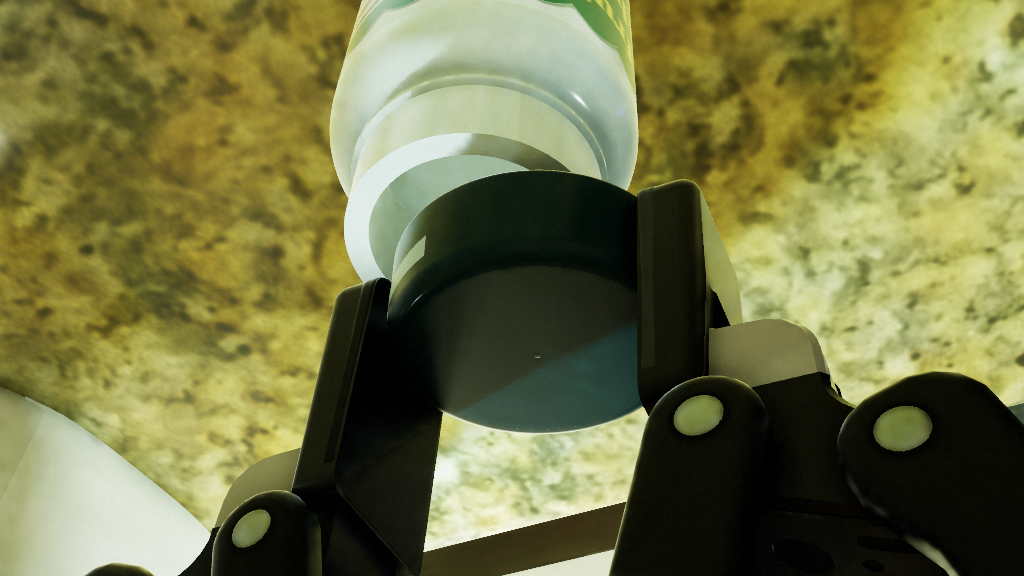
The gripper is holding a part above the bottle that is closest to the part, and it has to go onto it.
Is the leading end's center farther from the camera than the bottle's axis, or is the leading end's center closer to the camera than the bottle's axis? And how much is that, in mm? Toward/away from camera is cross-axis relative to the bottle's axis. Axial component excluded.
Closer, 1.5 mm
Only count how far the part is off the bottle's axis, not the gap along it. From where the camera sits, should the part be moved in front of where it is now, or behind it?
behind
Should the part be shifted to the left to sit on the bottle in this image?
Yes
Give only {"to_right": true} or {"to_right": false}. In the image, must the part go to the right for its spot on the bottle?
{"to_right": false}
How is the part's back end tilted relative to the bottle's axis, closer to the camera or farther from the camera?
Farther
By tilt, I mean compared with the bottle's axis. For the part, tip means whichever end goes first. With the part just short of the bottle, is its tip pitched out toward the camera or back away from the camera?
Out toward the camera
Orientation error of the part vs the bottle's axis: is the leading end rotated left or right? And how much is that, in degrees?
Left, 1.4°
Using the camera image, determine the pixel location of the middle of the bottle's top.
(473, 242)
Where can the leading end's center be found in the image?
(537, 273)
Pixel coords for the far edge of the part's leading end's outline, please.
(529, 360)
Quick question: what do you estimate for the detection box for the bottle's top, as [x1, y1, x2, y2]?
[343, 132, 604, 337]
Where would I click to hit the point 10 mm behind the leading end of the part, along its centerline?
(537, 328)
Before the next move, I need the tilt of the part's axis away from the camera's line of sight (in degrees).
48.1°
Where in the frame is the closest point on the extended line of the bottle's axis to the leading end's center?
(470, 277)
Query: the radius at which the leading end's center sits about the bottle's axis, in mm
9.6 mm
